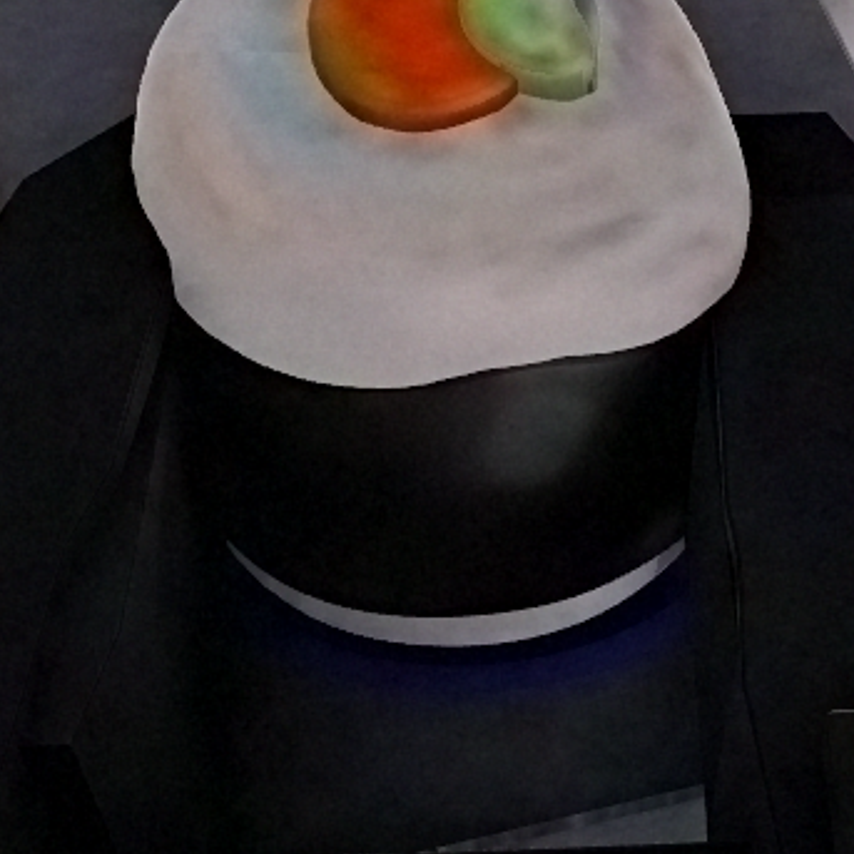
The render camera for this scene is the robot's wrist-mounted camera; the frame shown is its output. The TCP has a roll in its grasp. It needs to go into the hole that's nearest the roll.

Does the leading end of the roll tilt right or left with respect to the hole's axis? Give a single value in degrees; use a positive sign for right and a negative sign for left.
8
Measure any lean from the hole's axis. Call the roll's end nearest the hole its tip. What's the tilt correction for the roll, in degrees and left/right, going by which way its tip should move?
8° left
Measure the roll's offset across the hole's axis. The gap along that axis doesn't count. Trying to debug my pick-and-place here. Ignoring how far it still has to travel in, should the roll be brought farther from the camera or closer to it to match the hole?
Farther
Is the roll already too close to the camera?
Yes
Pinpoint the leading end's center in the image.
(461,423)
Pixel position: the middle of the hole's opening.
(458,417)
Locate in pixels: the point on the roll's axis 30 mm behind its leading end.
(446,112)
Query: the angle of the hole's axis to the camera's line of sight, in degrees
32 degrees
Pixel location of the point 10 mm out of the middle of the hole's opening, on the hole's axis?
(473,332)
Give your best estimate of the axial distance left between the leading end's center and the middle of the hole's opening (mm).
2.5 mm
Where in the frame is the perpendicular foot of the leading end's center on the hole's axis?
(462,396)
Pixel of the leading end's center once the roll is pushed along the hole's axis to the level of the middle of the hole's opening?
(458,444)
